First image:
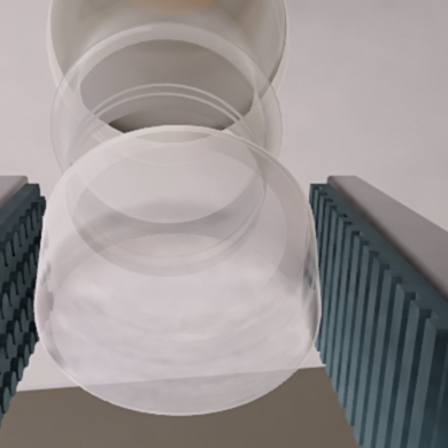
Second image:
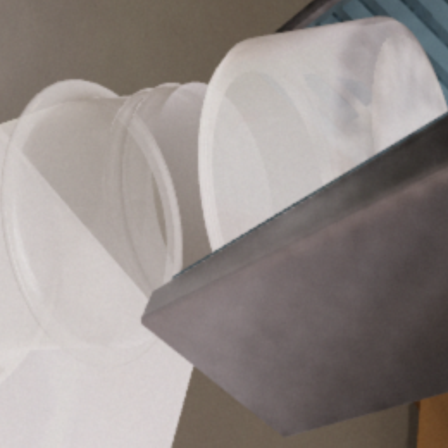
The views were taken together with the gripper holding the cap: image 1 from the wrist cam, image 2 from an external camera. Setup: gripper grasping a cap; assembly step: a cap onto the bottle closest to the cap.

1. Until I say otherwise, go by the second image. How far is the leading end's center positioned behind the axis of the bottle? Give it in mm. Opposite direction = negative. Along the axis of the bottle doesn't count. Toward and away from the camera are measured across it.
3.6
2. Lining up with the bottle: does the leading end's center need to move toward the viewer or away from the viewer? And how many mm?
3.6 mm toward
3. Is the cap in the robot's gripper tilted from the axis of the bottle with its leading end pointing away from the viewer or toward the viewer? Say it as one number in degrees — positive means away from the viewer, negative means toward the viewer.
0
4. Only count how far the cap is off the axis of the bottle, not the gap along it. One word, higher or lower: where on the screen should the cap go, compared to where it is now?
higher
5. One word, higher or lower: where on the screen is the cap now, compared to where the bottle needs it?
lower
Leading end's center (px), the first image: (179, 241)
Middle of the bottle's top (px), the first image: (165, 190)
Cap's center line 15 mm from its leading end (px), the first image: (178, 307)
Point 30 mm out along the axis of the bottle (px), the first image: (162, 315)
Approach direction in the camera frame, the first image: [-0.01, -0.70, 0.71]
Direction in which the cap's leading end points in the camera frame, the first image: [0.00, -0.72, 0.69]
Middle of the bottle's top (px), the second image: (199, 202)
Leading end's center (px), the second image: (275, 196)
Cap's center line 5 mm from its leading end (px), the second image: (310, 190)
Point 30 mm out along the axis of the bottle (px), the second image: (414, 161)
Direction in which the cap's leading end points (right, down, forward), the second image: [-0.84, 0.15, 0.52]
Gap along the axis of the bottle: 9.6 mm
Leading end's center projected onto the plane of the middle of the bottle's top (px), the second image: (213, 207)
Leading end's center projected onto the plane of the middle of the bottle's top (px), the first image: (179, 206)
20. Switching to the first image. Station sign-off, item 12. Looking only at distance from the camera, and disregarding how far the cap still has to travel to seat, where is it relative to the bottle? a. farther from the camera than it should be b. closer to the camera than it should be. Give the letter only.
a
